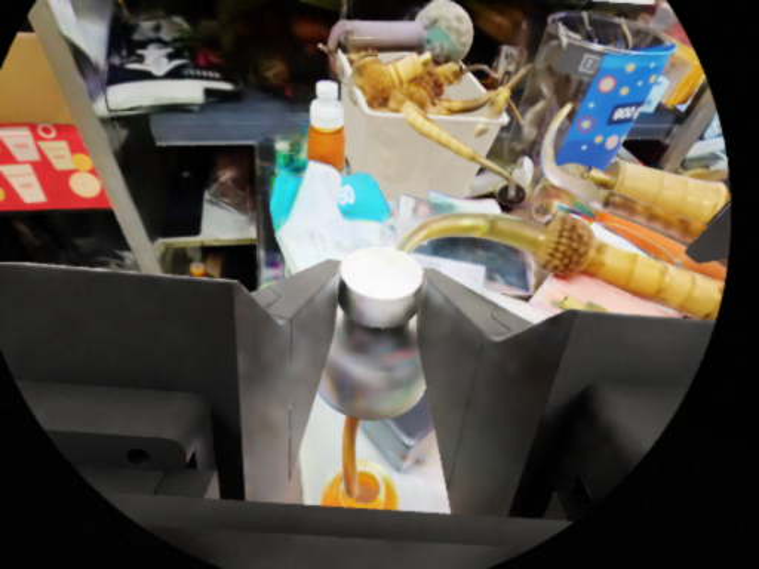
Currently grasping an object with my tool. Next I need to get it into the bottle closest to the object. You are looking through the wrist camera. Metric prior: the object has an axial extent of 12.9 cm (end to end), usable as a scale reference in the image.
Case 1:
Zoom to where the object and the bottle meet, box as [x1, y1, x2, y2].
[280, 400, 430, 550]
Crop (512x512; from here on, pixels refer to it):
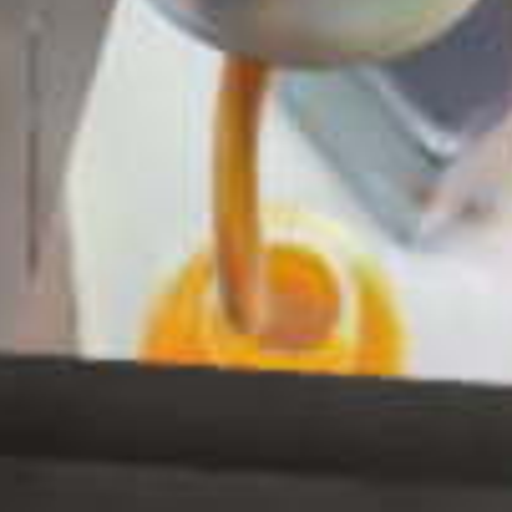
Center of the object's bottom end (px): (244, 313)
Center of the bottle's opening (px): (286, 296)
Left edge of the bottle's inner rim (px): (234, 285)
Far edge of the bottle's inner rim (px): (295, 242)
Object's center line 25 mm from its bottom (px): (255, 220)
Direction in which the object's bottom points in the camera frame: [-0.09, 0.77, 0.64]
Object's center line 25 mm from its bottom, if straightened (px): (255, 245)
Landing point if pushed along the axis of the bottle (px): (242, 329)
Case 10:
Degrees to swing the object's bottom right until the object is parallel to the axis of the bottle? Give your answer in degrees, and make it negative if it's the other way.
-1
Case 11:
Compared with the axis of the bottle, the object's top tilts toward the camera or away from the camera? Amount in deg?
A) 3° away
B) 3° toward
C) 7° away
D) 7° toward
C
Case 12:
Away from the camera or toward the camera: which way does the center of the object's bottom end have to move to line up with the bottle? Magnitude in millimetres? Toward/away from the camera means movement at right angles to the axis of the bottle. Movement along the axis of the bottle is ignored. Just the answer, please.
5 mm away
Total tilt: 7°
